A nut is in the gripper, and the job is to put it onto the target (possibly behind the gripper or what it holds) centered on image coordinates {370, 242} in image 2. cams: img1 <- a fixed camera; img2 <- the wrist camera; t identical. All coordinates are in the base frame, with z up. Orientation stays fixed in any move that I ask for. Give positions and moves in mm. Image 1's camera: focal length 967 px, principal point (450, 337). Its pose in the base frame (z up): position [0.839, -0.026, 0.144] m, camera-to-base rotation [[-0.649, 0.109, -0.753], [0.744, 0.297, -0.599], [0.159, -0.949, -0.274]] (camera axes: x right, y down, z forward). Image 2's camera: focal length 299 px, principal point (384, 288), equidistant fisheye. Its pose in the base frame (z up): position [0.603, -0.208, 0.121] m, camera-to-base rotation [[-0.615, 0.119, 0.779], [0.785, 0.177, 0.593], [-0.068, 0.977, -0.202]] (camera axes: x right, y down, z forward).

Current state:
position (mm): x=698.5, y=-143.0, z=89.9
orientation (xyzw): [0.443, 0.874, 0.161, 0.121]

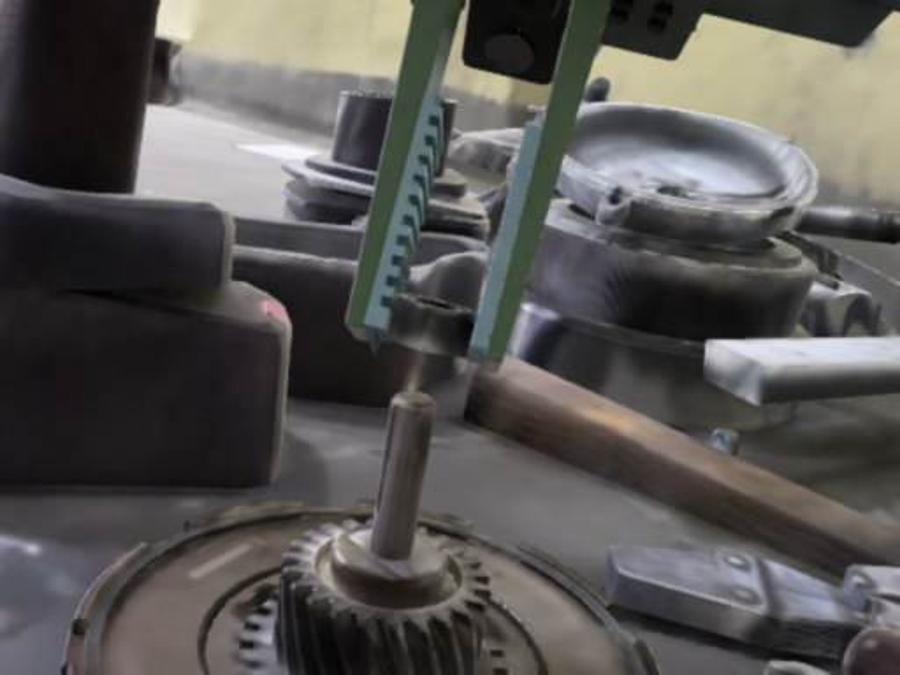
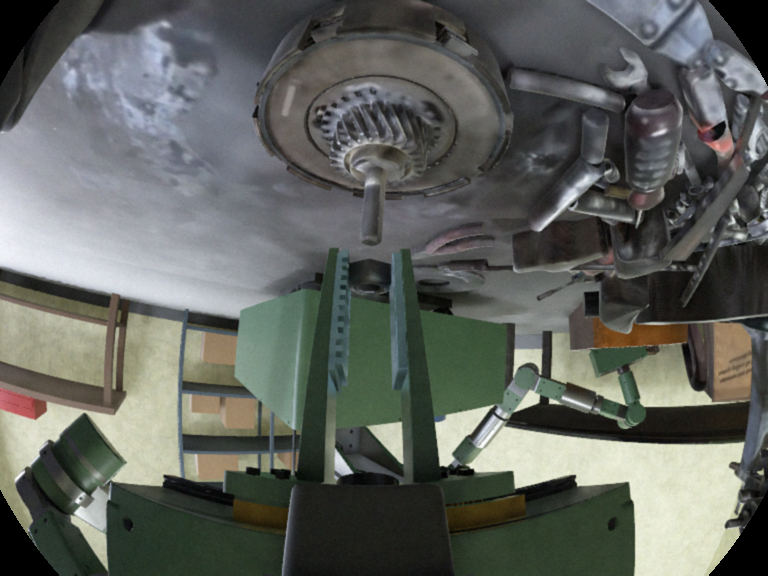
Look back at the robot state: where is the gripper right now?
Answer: x=698.5, y=-143.0, z=89.9
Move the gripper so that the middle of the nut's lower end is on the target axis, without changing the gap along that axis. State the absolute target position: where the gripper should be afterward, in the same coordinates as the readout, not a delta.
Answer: x=699.2, y=-143.1, z=89.9
